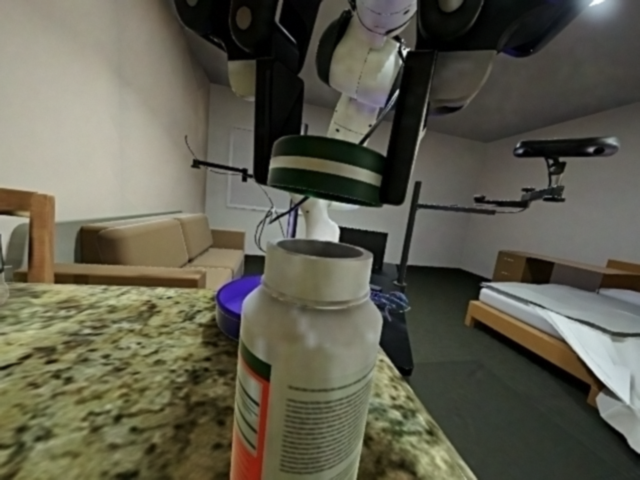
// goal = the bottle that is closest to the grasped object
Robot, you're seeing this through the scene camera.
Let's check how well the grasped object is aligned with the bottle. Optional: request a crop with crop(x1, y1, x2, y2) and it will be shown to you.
crop(230, 80, 460, 310)
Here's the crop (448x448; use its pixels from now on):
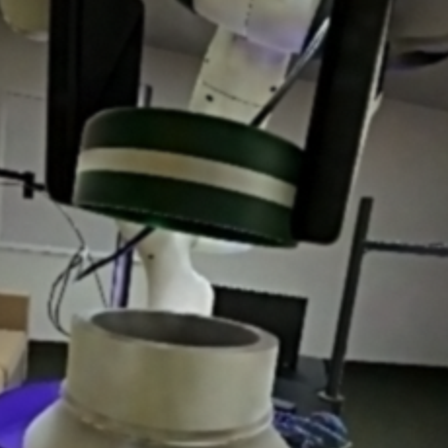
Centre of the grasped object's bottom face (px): [185, 228]
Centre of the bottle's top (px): [175, 325]
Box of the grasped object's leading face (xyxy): [72, 203, 297, 248]
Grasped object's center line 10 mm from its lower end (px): [195, 170]
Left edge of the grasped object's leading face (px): [75, 207]
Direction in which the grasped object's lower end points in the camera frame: [-0.19, 0.97, 0.13]
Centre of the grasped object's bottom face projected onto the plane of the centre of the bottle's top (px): [173, 325]
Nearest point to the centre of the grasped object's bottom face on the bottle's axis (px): [187, 228]
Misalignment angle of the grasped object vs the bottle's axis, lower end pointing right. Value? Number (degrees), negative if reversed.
-4
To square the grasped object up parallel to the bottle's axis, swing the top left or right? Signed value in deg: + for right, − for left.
-4
